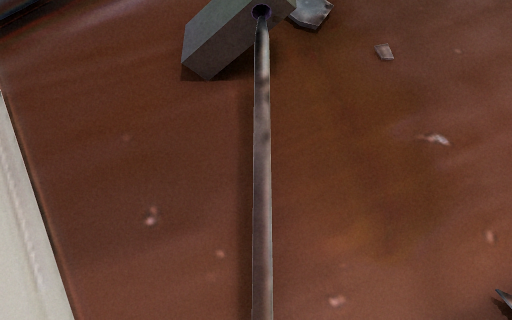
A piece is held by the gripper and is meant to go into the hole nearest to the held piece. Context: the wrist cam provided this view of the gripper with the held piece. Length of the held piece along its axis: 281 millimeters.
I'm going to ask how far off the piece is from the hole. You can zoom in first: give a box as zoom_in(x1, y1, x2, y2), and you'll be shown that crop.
zoom_in(220, 0, 320, 100)
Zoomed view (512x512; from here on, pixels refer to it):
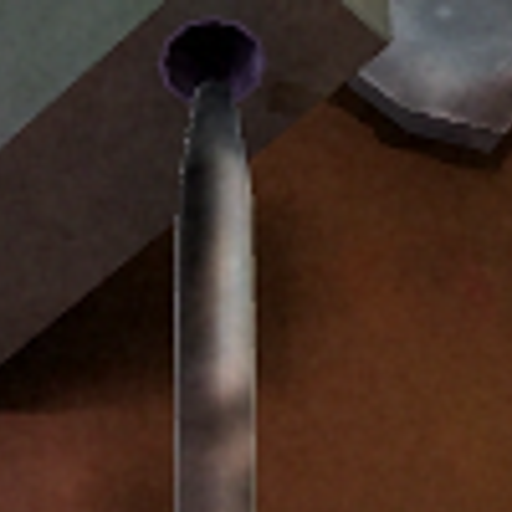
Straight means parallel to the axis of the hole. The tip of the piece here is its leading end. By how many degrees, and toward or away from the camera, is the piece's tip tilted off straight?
5 degrees, toward the camera.
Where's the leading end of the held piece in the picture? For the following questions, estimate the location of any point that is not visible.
(213, 93)
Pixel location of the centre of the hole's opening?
(212, 63)
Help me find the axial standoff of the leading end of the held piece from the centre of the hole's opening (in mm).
3.7 mm
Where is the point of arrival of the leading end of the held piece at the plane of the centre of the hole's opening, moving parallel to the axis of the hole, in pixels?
(213, 67)
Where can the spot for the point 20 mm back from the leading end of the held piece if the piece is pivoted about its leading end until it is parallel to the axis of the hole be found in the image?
(217, 249)
